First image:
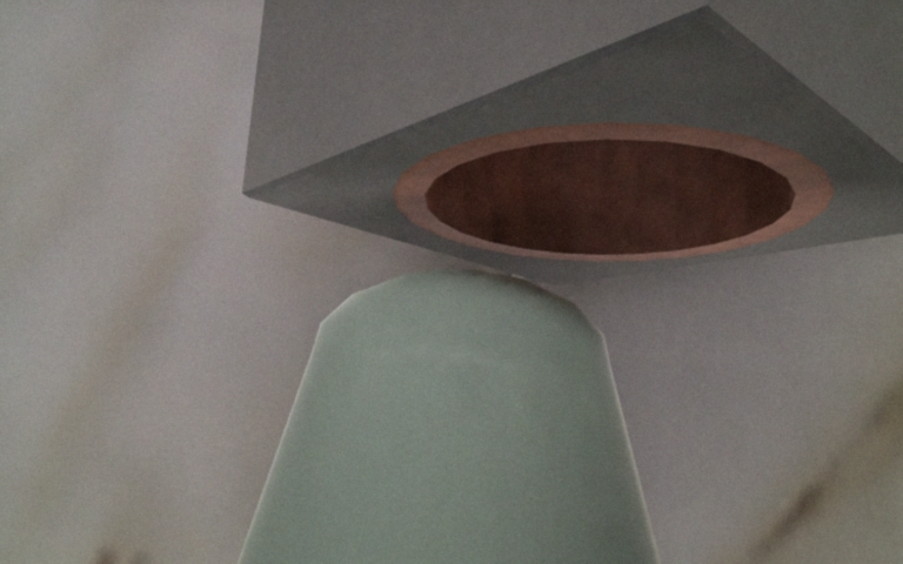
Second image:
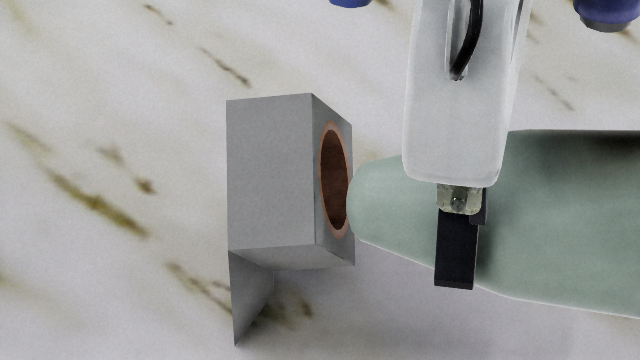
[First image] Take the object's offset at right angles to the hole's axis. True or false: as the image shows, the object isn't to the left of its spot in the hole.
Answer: False
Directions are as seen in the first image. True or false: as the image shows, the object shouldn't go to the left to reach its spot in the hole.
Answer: True
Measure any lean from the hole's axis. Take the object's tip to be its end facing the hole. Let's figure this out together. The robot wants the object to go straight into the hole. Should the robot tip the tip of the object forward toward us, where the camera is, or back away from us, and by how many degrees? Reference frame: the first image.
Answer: Back away from us, 10 degrees.
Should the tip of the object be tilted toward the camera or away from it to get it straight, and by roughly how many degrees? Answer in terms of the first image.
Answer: Away from the camera, 10°
